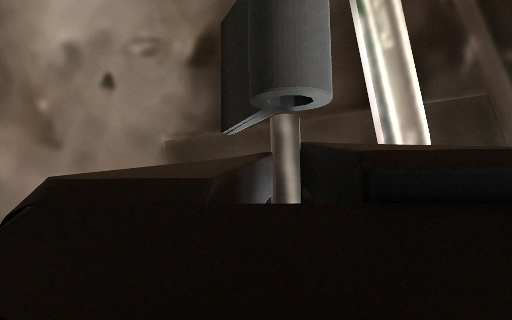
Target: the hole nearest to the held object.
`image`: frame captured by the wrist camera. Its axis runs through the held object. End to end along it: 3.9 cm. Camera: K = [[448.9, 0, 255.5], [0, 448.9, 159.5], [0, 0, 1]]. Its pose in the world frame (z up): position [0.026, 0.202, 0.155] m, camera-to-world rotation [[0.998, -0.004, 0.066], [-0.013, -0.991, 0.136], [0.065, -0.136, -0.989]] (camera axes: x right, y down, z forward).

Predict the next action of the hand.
Tilt the held object's rear end 5° further from the camera, pivoting on its leading end. Move the held object 1.5 mm to the right and 8.6 mm nearer to the camera. Then guide it straight in.

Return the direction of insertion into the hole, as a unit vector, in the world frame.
[0.00, 1.00, 0.00]

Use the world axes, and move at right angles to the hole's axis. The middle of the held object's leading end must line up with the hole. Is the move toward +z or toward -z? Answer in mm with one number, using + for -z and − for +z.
-8.7

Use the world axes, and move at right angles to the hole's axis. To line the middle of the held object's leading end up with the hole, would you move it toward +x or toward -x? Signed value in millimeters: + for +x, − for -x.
0.3

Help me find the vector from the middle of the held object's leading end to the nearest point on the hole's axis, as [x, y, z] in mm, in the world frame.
[0.3, 0.0, 8.7]

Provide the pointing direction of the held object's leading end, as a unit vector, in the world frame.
[0.00, 1.00, -0.08]
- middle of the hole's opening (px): (290, 101)
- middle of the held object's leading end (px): (284, 118)
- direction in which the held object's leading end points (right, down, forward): [-0.02, -0.98, 0.22]
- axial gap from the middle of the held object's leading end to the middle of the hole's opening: 2.3 mm
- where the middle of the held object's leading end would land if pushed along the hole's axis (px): (284, 109)
